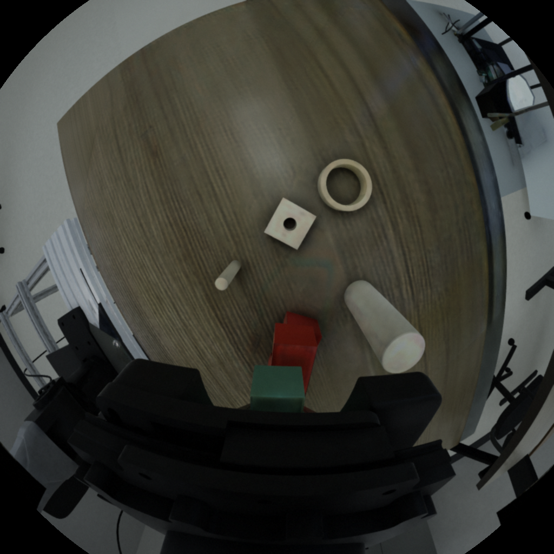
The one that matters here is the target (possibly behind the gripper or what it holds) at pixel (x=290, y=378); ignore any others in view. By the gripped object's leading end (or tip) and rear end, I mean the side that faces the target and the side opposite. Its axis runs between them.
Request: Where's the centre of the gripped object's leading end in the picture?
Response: (276, 397)

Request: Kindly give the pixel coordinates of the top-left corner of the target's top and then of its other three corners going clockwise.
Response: (273, 343), (318, 346), (303, 405), (266, 402)

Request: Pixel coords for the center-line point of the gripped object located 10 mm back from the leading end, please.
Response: (276, 407)

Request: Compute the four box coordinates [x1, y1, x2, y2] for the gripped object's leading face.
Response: [254, 364, 301, 422]

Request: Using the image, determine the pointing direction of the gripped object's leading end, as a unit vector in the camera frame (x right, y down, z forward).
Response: [0.01, -0.29, 0.96]

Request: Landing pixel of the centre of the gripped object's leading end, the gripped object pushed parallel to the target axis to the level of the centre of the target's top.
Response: (276, 385)

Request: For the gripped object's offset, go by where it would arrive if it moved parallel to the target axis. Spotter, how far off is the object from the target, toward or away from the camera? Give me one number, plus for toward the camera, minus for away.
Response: -8 mm

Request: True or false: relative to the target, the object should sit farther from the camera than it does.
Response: False

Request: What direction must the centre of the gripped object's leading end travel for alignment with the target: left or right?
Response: Right

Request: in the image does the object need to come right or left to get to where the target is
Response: right

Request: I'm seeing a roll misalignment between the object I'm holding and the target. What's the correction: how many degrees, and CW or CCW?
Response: 4° CW

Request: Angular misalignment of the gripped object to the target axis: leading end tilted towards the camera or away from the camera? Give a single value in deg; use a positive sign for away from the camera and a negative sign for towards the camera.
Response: 1
